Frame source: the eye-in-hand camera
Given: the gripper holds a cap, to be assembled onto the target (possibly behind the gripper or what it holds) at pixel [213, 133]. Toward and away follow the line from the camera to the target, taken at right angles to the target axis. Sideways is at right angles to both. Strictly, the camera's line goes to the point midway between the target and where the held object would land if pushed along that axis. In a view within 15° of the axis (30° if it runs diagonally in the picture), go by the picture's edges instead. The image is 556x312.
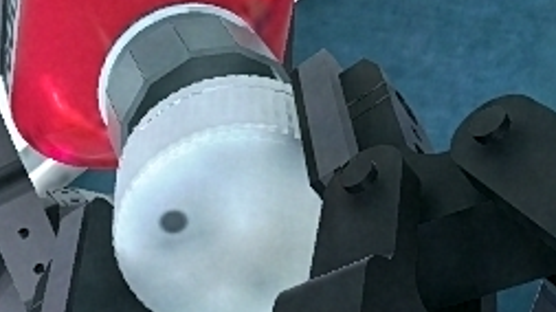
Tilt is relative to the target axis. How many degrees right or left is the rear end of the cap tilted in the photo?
13° left.

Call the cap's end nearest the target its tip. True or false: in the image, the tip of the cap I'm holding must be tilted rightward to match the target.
False

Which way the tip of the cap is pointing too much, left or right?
It points too much to the right.

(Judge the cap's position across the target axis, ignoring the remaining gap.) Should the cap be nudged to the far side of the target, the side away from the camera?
No

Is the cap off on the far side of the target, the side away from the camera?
Yes
